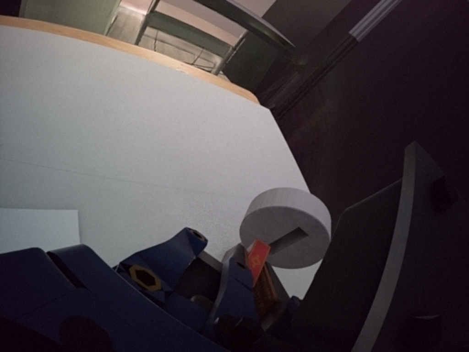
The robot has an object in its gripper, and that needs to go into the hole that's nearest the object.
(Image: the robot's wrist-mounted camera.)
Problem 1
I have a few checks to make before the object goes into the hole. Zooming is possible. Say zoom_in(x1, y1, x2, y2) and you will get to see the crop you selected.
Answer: zoom_in(180, 140, 360, 320)
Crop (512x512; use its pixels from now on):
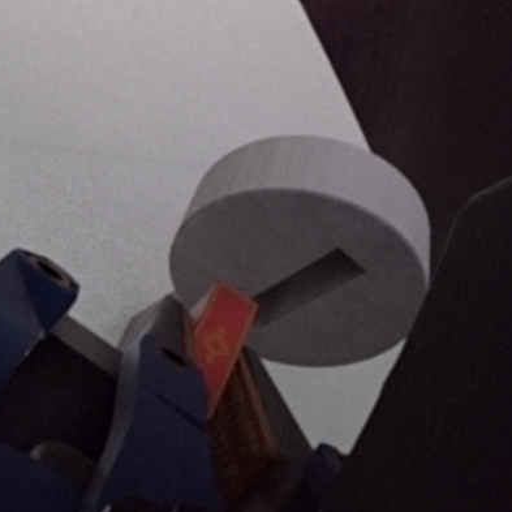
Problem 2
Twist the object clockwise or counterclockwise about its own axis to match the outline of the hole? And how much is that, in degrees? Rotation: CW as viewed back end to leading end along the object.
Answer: Clockwise, 12°
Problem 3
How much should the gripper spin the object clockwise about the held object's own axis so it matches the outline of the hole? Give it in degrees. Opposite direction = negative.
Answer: 12
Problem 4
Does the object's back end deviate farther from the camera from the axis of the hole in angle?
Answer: No
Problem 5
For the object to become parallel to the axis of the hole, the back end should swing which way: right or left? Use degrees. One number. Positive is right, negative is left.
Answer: 4
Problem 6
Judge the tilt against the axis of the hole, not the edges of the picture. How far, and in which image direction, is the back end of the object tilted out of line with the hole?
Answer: 4° to the left
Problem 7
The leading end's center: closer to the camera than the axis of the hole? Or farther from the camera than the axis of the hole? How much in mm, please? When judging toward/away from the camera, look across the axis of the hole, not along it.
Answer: Closer, 13.1 mm
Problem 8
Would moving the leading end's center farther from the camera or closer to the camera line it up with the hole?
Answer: Farther
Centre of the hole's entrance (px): (294, 292)
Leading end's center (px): (193, 338)
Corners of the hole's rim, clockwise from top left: (230, 309), (338, 246), (367, 271), (257, 329)
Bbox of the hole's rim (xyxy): [230, 246, 367, 329]
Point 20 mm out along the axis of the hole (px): (280, 347)
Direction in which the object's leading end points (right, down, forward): [0.38, -0.43, 0.82]
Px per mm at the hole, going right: 3.5
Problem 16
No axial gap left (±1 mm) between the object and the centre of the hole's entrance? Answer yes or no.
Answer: No
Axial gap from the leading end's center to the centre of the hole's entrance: 34.1 mm
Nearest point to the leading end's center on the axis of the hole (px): (269, 391)
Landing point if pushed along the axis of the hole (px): (229, 241)
